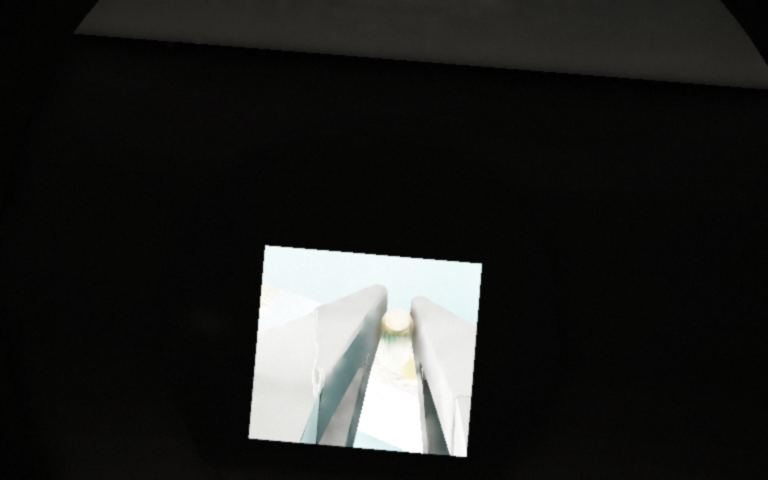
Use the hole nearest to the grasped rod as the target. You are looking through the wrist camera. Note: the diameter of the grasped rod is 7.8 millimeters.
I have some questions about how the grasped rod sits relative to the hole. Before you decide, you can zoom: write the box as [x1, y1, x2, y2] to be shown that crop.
[350, 290, 460, 400]
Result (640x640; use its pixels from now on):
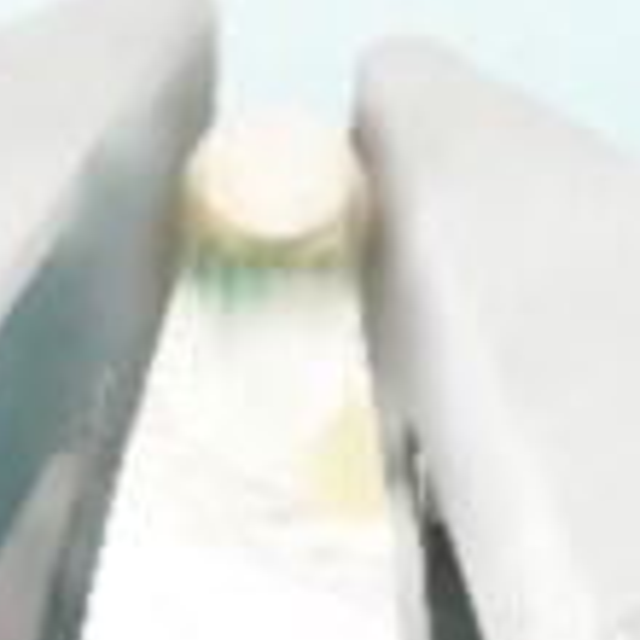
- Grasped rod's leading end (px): [254, 403]
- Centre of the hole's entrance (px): [369, 441]
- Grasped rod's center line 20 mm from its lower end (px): [272, 217]
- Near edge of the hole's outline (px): [395, 517]
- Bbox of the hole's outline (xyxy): [282, 363, 455, 522]
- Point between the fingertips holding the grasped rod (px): [283, 98]
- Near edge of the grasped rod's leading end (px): [276, 474]
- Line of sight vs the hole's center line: 27°
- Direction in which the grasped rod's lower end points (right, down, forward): [-0.03, 0.52, 0.86]
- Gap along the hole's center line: 4 mm
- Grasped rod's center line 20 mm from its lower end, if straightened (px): [177, 189]
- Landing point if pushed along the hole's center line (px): [266, 437]
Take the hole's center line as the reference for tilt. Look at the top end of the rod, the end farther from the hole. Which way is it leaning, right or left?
Right
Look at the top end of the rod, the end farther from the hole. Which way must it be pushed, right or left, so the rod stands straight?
Left
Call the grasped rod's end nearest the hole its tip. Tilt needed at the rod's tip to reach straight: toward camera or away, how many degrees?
Toward, 7°
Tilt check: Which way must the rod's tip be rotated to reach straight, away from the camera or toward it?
The tip must be rotated 7° toward the camera.
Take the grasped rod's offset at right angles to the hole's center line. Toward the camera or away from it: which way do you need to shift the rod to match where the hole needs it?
Toward
